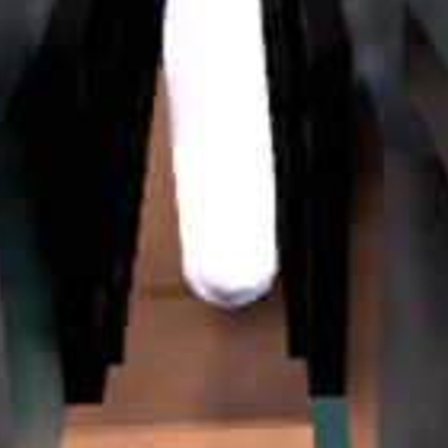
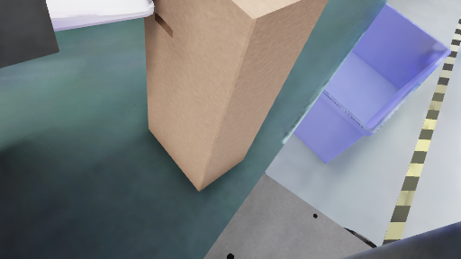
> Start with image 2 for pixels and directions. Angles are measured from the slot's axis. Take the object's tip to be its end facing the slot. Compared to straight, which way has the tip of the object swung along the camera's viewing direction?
Away from the camera
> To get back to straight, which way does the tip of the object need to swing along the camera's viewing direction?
Toward the camera
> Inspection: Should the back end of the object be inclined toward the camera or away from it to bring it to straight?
The back end should be inclined 7° away from the camera.
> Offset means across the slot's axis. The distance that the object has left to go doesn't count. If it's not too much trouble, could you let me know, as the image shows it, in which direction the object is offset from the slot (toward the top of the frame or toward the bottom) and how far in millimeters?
Toward the top of the frame, 8 mm
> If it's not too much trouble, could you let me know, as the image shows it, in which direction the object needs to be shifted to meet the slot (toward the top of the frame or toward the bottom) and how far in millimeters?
Toward the bottom of the frame, 8 mm
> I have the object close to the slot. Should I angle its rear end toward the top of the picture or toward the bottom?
Bottom
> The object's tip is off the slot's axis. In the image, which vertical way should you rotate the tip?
Up
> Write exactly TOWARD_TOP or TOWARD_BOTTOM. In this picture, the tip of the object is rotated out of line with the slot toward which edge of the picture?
TOWARD_BOTTOM
